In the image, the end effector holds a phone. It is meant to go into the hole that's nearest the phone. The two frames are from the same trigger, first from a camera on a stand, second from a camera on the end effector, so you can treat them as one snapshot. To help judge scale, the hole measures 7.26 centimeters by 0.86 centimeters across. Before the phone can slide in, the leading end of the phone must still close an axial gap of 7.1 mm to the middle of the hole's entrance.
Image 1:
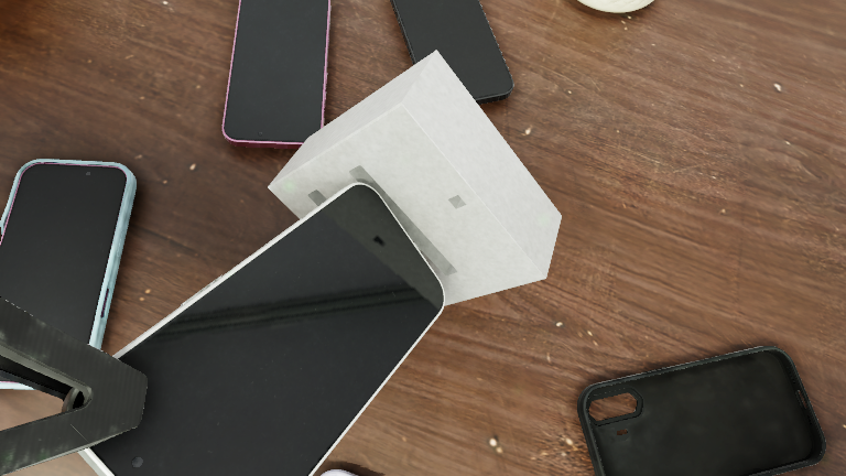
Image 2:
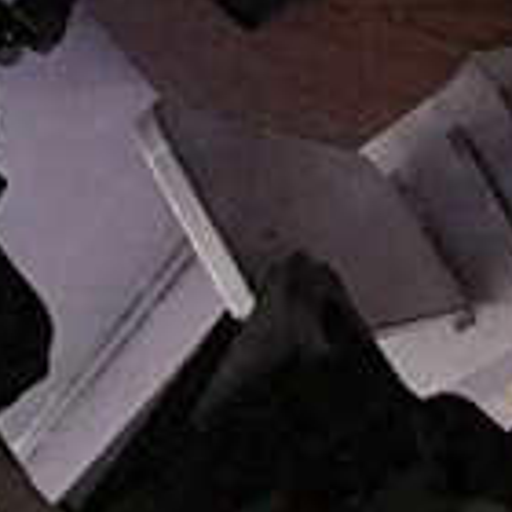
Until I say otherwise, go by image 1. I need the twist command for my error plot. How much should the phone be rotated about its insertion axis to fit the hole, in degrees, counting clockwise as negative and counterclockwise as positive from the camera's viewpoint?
-4°
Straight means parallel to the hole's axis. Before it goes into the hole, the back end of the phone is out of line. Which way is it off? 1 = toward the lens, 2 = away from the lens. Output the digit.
1
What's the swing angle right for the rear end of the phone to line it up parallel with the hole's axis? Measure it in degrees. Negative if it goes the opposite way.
14
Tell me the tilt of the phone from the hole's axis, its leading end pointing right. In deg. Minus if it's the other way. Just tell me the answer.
14
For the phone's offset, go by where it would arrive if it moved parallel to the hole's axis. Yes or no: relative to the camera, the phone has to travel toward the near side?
Yes
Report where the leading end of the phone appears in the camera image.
(405, 239)
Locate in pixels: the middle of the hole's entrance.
(405, 223)
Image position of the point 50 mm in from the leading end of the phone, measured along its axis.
(341, 301)
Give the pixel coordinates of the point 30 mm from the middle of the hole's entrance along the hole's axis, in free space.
(381, 269)
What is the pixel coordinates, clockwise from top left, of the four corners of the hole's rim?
(348, 171), (360, 164), (458, 271), (445, 276)
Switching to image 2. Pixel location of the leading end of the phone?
(413, 233)
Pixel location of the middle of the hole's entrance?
(426, 245)
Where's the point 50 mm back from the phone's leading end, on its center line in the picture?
(364, 230)
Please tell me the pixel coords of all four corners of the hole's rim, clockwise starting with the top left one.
(383, 178), (399, 166), (477, 323), (458, 335)
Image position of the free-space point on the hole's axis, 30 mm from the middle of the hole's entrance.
(388, 228)
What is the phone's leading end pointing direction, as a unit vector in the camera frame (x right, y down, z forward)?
[0.42, 0.16, 0.89]
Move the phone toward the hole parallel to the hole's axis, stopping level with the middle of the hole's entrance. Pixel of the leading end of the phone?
(422, 237)
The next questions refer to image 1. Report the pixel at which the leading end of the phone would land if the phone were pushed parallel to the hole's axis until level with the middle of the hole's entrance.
(411, 229)
